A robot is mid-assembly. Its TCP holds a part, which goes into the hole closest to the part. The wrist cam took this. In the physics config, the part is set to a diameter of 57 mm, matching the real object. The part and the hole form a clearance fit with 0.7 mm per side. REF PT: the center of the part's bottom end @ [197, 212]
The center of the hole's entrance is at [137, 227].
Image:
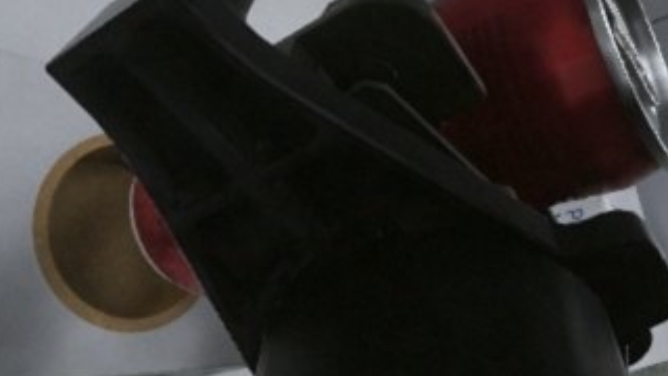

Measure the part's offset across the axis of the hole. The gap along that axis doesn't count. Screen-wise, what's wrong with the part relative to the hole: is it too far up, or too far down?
It's too far down on the screen.
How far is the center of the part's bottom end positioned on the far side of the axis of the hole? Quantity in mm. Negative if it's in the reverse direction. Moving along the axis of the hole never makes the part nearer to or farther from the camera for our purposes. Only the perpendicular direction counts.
+6
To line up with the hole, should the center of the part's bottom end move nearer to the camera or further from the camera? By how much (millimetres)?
nearer, 6 mm
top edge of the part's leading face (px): [171, 140]
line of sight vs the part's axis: 40 deg
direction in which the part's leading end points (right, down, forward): [-0.82, 0.33, 0.46]
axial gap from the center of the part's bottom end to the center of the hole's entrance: 22 mm
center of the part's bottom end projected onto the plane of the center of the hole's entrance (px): [155, 228]
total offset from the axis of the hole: 7 mm
